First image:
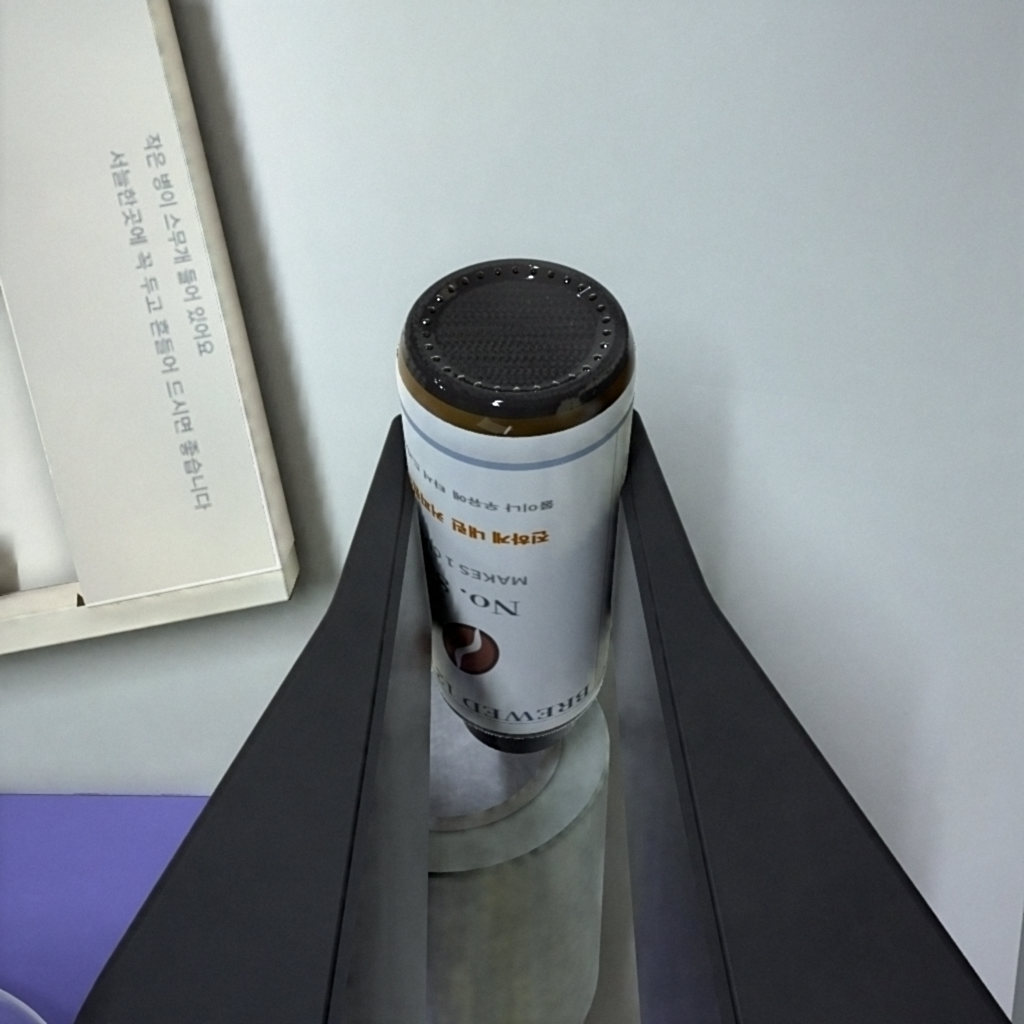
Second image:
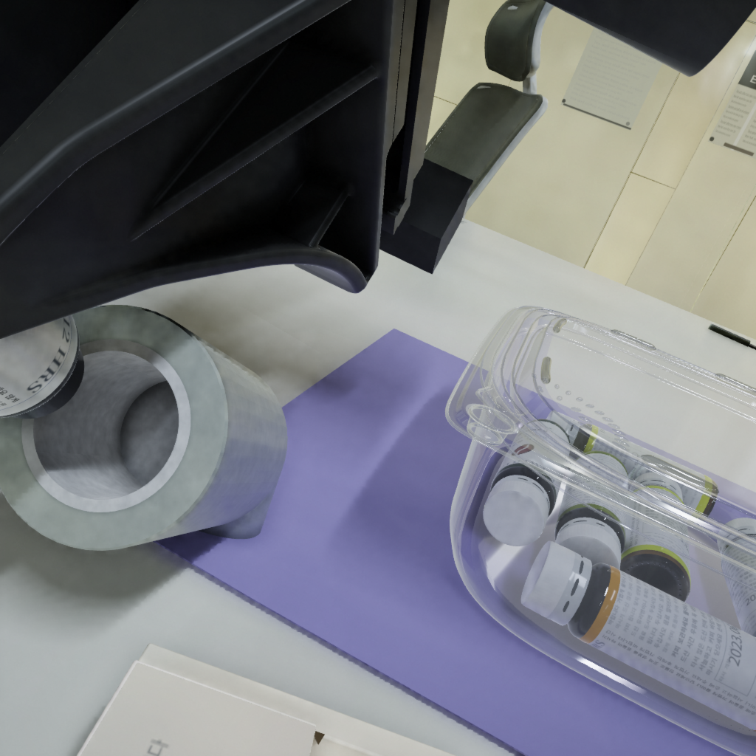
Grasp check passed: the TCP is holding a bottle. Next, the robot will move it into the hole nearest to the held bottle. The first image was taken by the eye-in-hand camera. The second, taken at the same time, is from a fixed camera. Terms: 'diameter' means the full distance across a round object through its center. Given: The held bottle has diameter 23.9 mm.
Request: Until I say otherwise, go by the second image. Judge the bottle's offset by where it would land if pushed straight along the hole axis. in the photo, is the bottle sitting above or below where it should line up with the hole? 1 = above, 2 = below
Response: 1

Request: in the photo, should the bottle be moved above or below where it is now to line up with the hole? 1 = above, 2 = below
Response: 2

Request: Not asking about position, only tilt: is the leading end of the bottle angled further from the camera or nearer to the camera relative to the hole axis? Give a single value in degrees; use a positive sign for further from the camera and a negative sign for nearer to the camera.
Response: 3

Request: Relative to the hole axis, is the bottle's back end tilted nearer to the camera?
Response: Yes

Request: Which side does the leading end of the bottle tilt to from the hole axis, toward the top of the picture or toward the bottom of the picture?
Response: Down

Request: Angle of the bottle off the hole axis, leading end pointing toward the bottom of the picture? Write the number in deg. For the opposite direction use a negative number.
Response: 13

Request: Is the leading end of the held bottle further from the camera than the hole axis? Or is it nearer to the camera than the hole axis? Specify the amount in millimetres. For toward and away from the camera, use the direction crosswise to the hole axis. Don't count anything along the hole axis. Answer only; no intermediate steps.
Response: 9.5 mm further

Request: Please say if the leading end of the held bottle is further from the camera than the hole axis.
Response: Yes
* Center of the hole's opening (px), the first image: (449, 737)
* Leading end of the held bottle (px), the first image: (519, 698)
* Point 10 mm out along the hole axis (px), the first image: (446, 692)
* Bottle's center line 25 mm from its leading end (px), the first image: (518, 597)
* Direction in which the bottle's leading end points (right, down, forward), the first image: [0.01, 0.64, 0.77]
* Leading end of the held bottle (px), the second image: (34, 372)
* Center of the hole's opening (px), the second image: (105, 424)
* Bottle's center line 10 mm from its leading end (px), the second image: (7, 351)
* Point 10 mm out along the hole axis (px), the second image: (80, 419)
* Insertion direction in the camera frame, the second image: [0.06, 0.15, 0.99]
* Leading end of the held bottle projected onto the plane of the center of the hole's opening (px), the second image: (70, 382)
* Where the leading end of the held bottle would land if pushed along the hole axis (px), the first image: (520, 756)
